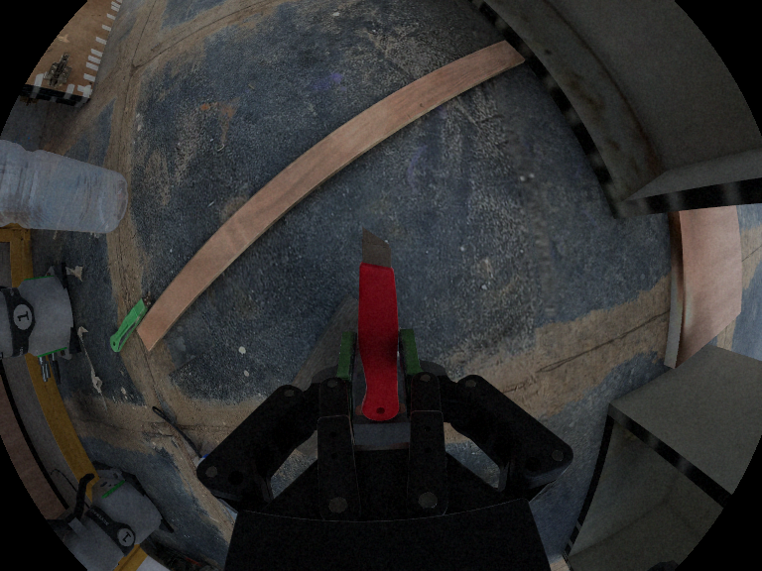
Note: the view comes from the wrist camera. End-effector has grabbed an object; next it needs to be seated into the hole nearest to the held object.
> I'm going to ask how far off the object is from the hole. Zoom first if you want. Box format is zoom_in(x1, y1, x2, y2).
zoom_in(290, 280, 500, 490)
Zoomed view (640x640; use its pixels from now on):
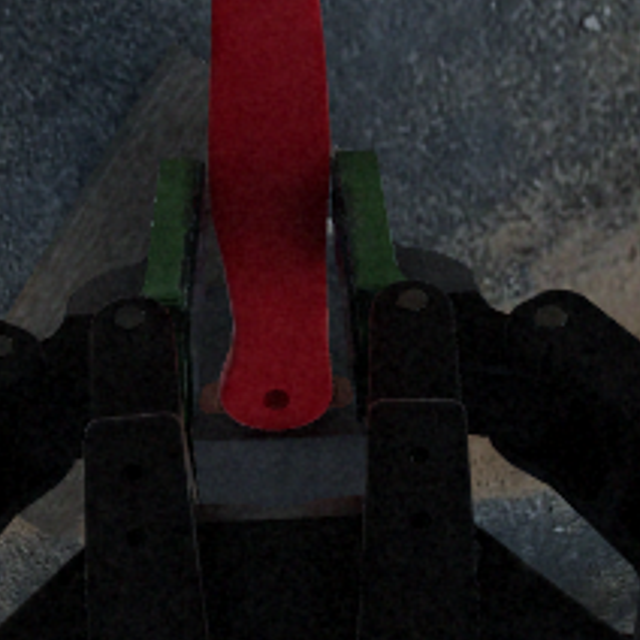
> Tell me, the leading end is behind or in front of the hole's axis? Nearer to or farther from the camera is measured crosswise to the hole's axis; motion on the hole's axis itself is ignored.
In front
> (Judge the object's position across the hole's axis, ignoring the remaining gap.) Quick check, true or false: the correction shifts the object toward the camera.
False
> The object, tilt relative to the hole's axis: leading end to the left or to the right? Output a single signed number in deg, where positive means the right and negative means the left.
-0.9
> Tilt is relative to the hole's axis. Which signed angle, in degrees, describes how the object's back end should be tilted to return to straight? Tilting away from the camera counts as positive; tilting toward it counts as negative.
+23.2°
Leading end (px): [276, 420]
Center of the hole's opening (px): [276, 394]
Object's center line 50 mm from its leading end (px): [270, 278]
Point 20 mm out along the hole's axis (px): [271, 326]
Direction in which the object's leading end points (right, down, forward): [0.02, 0.88, 0.47]
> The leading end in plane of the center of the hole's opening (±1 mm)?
Yes
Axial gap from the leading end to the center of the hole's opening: 1 mm
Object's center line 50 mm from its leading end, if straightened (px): [263, 228]
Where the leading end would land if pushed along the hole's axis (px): [277, 423]
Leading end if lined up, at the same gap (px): [275, 391]
